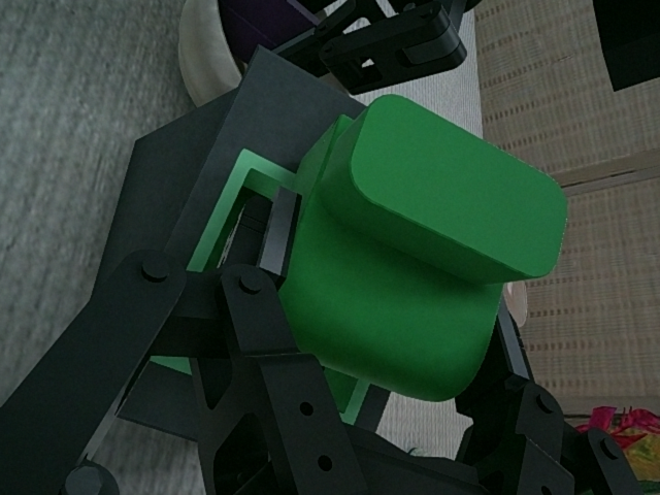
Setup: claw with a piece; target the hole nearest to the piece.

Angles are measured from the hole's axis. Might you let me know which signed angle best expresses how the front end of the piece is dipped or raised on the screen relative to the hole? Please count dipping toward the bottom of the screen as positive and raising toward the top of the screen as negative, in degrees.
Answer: +8°

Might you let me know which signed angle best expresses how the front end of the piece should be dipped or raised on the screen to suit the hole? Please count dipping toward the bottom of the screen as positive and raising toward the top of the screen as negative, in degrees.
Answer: -8°

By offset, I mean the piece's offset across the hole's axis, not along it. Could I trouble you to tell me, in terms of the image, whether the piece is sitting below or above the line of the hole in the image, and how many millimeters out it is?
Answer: Above, 8 mm

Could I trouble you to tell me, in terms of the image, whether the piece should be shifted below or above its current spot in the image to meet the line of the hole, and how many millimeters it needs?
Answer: Below, 8 mm

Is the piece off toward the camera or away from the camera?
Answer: away from the camera
